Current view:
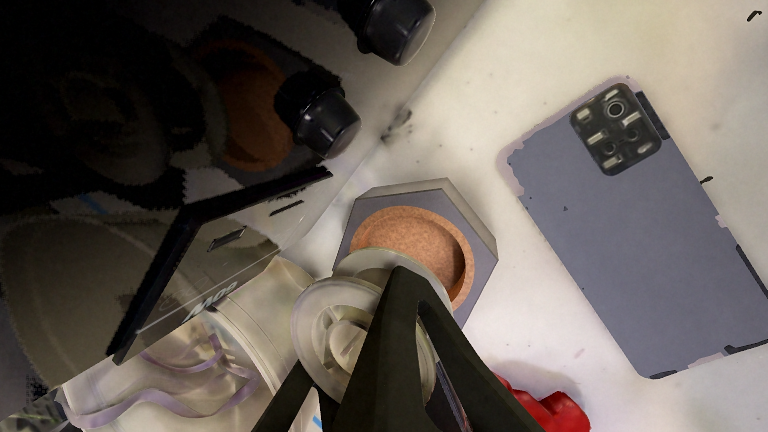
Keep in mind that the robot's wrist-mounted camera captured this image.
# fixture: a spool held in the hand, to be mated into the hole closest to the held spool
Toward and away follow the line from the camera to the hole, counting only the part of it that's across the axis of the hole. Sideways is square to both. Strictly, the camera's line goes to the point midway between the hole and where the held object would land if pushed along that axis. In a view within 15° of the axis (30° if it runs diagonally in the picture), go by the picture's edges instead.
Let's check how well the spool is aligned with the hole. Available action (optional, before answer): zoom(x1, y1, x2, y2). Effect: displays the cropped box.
zoom(280, 152, 560, 432)
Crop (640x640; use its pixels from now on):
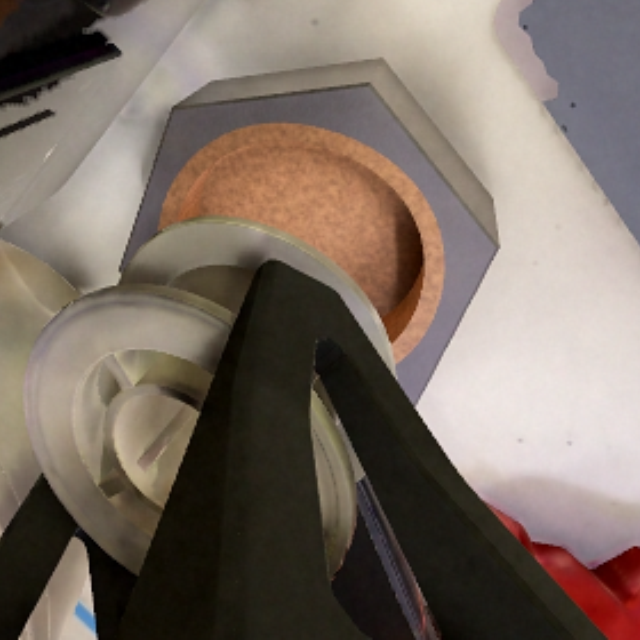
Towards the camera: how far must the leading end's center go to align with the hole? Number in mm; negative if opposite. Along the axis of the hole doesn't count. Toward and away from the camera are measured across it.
3.9
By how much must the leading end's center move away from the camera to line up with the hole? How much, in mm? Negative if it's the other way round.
-3.9
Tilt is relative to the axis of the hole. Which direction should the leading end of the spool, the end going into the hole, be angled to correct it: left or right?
left
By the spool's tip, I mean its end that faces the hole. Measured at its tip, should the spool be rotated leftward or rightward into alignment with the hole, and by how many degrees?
Leftward, 9.2°
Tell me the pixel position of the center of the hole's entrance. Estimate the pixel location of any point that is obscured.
(294, 260)
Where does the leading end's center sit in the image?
(246, 358)
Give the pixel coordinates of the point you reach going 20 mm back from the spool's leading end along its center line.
(197, 416)
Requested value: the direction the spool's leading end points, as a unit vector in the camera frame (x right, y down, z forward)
[0.42, -0.25, 0.87]
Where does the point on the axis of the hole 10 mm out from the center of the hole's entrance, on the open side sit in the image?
(286, 278)
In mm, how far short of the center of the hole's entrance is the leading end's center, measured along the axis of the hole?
38.6 mm
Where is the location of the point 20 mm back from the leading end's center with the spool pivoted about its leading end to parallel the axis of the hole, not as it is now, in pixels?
(216, 421)
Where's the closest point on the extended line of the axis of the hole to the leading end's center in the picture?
(256, 343)
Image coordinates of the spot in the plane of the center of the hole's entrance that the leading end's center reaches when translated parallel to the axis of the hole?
(286, 273)
